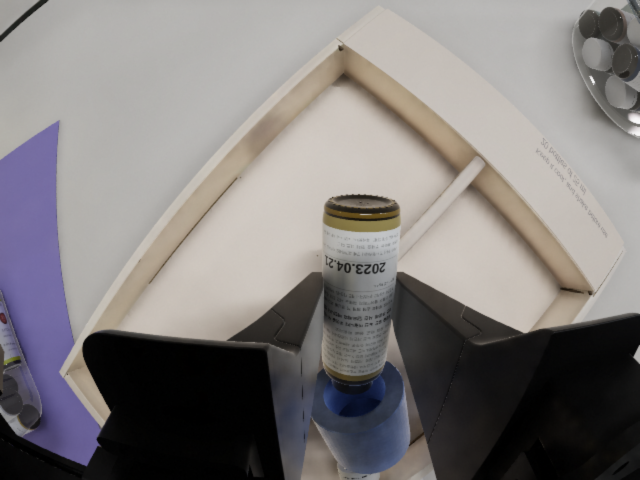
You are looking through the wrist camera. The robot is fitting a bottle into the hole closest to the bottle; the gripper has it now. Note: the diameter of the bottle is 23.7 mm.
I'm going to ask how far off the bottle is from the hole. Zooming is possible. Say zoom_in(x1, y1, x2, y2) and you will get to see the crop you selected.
zoom_in(50, 90, 440, 480)
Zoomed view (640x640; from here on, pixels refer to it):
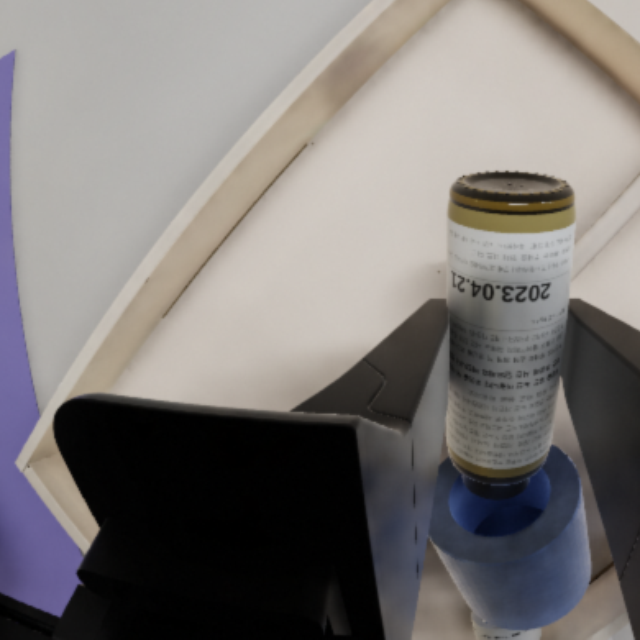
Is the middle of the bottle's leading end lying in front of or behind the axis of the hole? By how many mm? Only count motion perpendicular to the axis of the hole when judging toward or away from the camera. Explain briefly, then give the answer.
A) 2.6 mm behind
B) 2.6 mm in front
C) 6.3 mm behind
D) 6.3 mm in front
Leading end at (495, 476), hole at (499, 493)
Gap along the axis ≈ 3.6 mm
Pushed straight in, it lands at (498, 484)
Its miss has a component of 8.4 px away from the viewer
Scale that way ≈ 3.22 px/mm
Offset = 8.4 / 3.22 = 2.6 mm
Answer: A
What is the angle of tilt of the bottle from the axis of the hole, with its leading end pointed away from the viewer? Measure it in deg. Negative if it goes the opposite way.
-6
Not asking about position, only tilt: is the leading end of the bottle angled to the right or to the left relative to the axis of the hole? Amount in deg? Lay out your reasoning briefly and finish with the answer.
Leading end at (495, 476)
50 mm back along its center line: (508, 283)
If it were straight, that would be at (442, 309)
The difference has a component of 72.8 px to the right
At about 5.37 px/mm, that's 72.8 / 5.37 = 13.6 mm
Its back end leans asin(13.6 / 50) = 16° that way, so its leading end points to the left
Answer: left, 16°
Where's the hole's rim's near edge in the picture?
(512, 534)
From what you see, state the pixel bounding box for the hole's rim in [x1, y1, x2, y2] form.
[448, 454, 550, 537]
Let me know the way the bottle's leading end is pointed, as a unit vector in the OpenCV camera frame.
[0.00, 0.95, 0.32]
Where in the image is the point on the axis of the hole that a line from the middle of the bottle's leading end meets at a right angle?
(496, 485)
